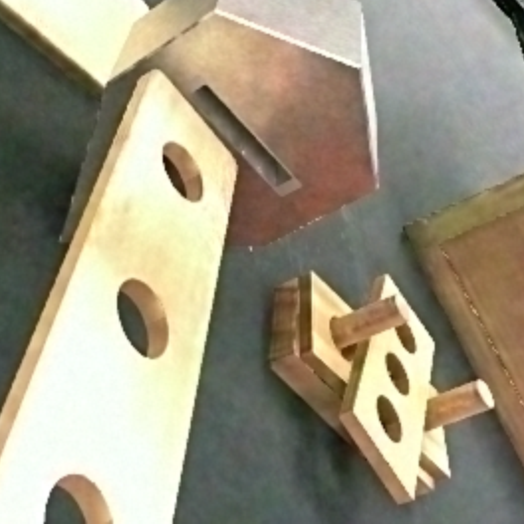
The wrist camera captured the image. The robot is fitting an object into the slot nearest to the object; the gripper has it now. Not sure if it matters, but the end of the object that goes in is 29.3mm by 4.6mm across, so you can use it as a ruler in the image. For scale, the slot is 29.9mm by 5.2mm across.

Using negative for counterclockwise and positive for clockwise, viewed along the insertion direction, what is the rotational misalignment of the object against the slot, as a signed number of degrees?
+2°
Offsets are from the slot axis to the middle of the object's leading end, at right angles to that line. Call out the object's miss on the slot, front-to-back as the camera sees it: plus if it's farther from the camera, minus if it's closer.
-3.2 mm
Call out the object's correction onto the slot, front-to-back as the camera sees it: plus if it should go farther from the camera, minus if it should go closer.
+3.2 mm
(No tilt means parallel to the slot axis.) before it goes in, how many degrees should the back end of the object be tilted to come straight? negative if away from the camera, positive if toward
-3°
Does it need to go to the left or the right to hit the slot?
right
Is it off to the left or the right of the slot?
left
